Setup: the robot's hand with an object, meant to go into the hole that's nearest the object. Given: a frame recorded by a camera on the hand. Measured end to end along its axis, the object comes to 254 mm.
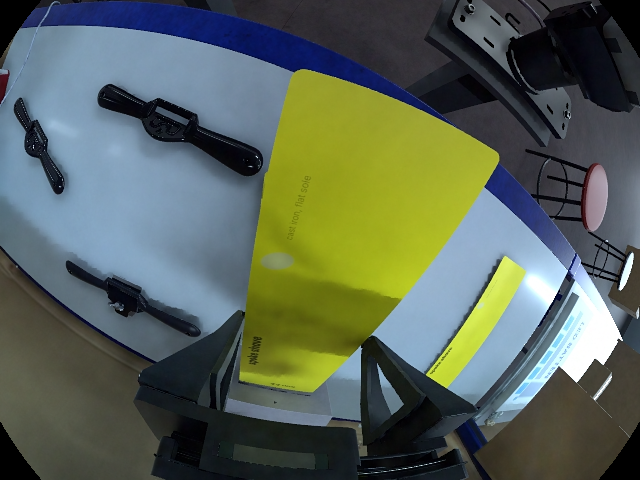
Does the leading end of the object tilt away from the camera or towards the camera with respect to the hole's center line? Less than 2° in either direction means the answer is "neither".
Away
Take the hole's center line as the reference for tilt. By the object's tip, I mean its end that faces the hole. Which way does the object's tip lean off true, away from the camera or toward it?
Away
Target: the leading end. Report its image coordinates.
(276, 387)
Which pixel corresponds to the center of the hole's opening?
(275, 389)
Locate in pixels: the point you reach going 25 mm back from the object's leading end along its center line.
(280, 380)
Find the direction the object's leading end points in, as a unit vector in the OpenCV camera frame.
[-0.29, 0.73, 0.62]
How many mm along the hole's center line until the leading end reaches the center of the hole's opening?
4 mm
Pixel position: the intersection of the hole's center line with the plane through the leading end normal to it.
(276, 387)
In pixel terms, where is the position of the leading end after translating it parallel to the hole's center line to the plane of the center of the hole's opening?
(275, 389)
